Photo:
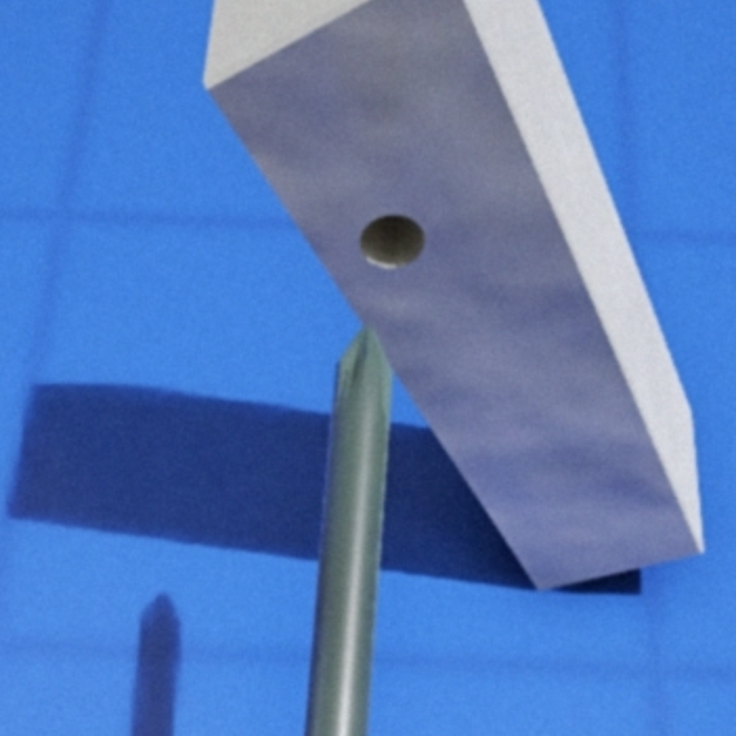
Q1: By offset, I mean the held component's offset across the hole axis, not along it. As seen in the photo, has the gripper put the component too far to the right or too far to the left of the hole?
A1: It has put it too far to the left.

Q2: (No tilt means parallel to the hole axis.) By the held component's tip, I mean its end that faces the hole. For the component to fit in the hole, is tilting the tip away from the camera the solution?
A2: Yes

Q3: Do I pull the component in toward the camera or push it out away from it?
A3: Pull it in toward the camera, 2.7 mm.

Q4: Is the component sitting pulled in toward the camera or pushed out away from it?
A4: Pushed out away from the camera, 2.7 mm.
